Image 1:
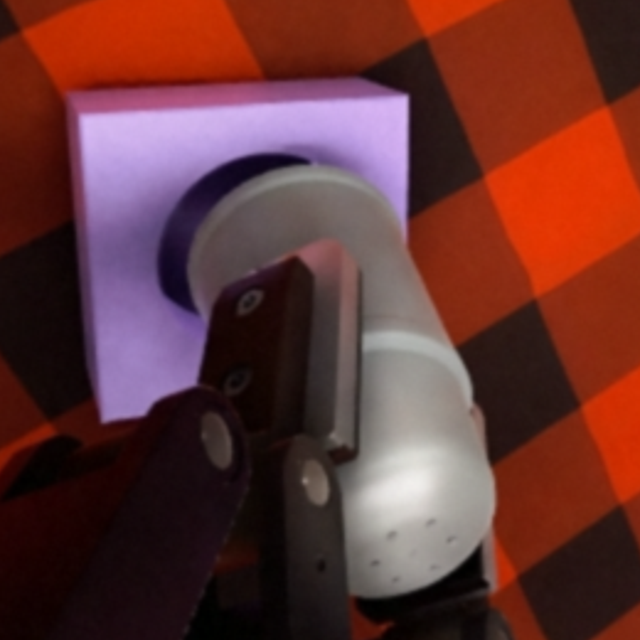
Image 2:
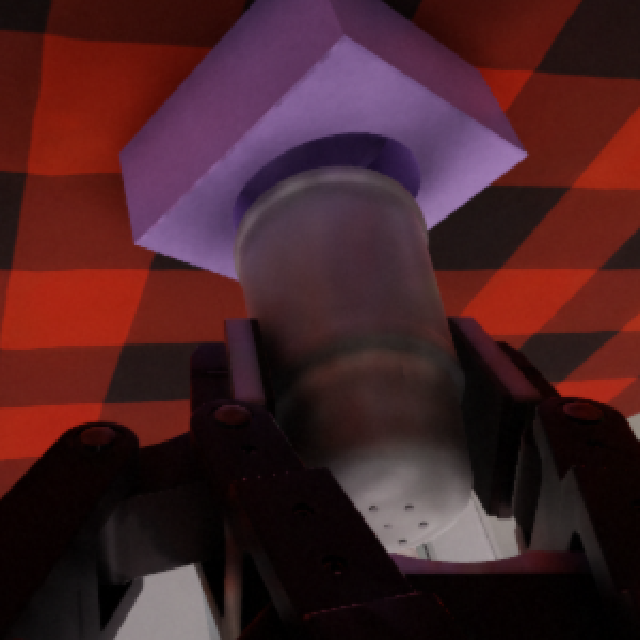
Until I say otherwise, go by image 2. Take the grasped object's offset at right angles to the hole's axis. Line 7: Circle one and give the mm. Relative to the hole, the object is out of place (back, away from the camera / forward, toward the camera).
Back, away from the camera, 3.8 mm
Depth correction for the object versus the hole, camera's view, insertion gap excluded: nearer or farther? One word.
nearer
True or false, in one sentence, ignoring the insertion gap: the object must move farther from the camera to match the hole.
False, it must not move farther from the camera.
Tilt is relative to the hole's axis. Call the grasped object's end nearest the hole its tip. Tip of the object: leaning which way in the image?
Right
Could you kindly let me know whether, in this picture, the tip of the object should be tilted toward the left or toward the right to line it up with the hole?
The tip should be tilted toward the left.
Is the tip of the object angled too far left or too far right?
Too far right
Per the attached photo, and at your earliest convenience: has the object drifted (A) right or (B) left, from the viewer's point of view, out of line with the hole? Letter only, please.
B
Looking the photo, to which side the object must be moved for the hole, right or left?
Right
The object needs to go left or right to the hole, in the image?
Right
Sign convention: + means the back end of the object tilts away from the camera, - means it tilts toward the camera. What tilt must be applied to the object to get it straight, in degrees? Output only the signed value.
+16
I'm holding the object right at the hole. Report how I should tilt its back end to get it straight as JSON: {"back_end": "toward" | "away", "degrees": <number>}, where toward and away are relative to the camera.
{"back_end": "away", "degrees": 16}
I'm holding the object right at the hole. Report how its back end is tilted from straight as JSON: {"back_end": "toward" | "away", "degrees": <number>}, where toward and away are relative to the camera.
{"back_end": "toward", "degrees": 16}
